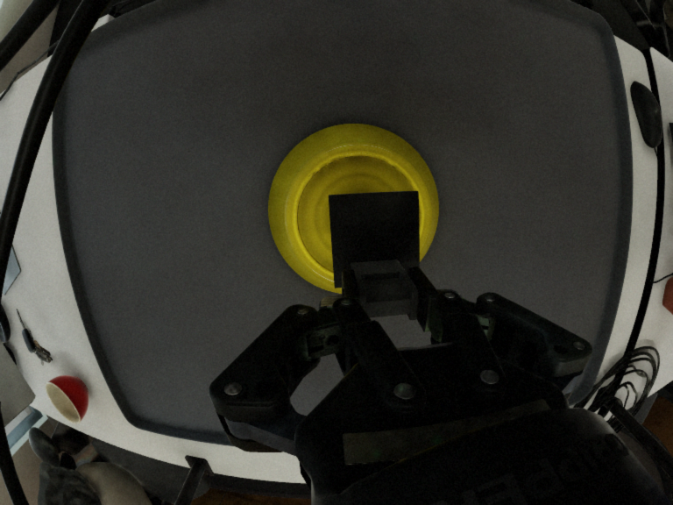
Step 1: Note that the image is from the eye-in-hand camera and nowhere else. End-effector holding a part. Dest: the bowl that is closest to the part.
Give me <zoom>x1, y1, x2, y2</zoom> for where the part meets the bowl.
<zoom>240, 50, 550, 360</zoom>
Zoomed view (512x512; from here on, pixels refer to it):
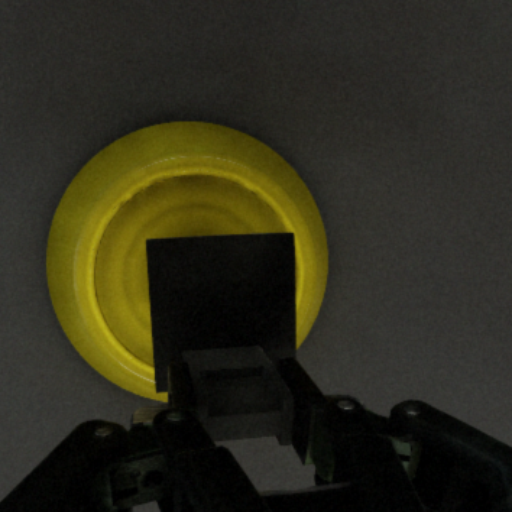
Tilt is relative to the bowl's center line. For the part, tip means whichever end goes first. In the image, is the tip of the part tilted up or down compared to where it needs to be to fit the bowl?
up
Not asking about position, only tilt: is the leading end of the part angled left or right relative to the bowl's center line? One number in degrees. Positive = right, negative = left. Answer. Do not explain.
-2.4
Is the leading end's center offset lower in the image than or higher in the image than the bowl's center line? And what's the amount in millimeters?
lower, 7.7 mm
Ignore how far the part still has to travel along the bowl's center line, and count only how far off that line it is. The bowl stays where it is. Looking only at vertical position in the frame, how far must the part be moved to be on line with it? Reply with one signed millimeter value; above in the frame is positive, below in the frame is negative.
+7.7 mm
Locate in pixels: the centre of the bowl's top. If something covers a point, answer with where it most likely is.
(196, 277)
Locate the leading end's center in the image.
(223, 310)
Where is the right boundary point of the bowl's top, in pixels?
(315, 279)
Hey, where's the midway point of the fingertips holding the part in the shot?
(231, 383)
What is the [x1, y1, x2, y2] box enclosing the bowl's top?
[74, 153, 315, 394]
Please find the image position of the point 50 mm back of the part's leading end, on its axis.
(248, 354)
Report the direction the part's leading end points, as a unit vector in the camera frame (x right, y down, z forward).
[-0.03, -0.31, 0.95]
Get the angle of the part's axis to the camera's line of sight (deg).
17.9°
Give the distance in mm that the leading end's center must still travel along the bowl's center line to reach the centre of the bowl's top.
Can't tell exactly from nearly end-on: probably 28 to 53 mm. A side view would help.
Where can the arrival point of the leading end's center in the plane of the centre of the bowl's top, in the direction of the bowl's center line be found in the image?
(212, 293)
